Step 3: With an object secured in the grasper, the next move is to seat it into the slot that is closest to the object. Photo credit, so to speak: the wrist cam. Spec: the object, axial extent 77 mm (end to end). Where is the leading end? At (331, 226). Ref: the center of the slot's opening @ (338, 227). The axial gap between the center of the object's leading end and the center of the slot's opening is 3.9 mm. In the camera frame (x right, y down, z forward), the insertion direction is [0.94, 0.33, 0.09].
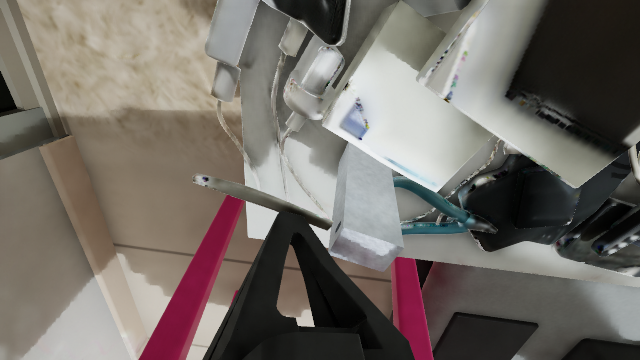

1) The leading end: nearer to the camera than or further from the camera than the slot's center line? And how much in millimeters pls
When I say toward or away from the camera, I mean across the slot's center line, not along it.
Can't tell exactly from this view: probably between 5.0 mm nearer and 7.0 mm further. I'd look again from closer, or from another side.
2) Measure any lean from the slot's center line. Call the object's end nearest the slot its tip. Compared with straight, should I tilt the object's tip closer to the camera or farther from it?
Closer to the camera.
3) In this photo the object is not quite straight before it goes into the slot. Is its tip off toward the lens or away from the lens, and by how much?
Away from the lens, 4°
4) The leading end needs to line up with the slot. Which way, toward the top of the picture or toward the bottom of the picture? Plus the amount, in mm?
0.7 mm up
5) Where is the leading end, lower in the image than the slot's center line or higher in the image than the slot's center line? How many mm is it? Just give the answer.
0.7 mm lower
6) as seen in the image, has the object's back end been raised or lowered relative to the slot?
it's been raised.
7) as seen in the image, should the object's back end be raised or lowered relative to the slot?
it should be lowered.
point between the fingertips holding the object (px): (290, 214)
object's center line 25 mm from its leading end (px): (289, 211)
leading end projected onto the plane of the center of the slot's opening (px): (338, 228)
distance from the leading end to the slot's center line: 1.9 mm
